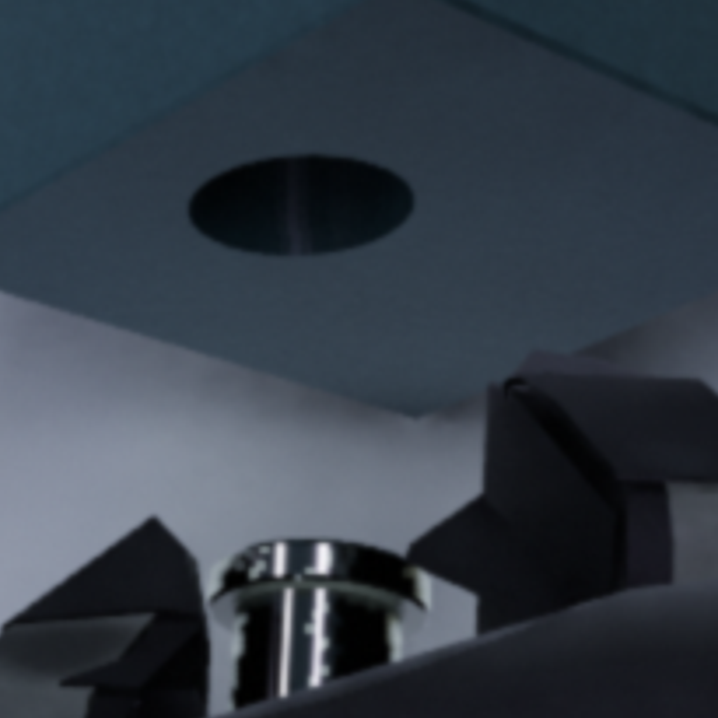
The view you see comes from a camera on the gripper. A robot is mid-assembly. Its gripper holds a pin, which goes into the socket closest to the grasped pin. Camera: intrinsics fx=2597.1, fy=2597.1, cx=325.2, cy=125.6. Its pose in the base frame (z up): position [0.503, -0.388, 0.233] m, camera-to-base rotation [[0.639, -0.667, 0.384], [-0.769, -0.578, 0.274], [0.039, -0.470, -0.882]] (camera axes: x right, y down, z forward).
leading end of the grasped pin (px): (320, 575)
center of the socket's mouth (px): (301, 207)
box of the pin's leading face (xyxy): [209, 536, 431, 611]
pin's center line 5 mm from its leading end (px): (317, 643)
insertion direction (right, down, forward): [-0.05, -0.88, 0.47]
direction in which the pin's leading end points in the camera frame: [0.04, -0.87, 0.49]
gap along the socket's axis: 33.0 mm
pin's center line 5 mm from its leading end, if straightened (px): (323, 644)
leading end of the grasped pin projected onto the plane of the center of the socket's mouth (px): (299, 164)

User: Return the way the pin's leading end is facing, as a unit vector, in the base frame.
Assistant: [0.80, 0.60, -0.02]

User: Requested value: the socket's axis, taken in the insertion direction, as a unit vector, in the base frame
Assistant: [0.74, 0.68, 0.00]

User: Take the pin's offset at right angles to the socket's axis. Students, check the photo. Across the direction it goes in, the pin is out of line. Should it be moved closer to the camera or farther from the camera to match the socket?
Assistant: Farther

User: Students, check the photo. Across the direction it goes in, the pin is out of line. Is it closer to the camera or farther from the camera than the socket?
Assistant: Closer

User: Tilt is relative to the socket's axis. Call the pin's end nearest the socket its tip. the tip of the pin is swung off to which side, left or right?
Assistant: right

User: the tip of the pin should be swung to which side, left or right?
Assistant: left
